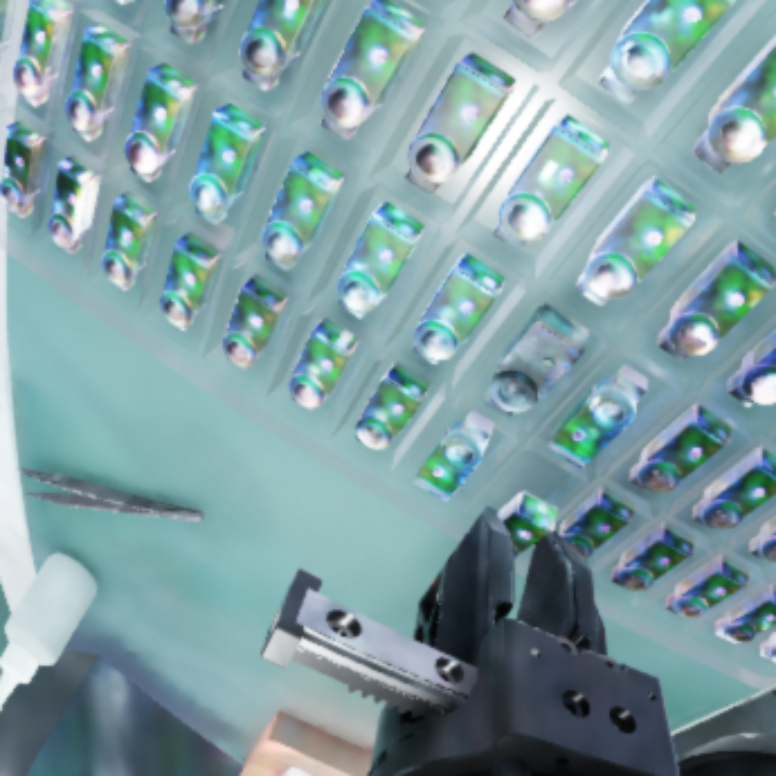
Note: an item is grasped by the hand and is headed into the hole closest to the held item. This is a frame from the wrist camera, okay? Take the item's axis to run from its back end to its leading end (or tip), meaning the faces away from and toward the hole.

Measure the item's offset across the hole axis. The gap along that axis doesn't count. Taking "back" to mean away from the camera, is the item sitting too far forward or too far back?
too far back
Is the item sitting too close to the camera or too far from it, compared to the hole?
Too far
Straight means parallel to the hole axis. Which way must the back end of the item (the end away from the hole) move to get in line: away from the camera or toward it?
Toward it
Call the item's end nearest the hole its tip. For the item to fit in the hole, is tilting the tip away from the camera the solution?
Yes
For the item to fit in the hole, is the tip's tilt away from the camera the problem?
No
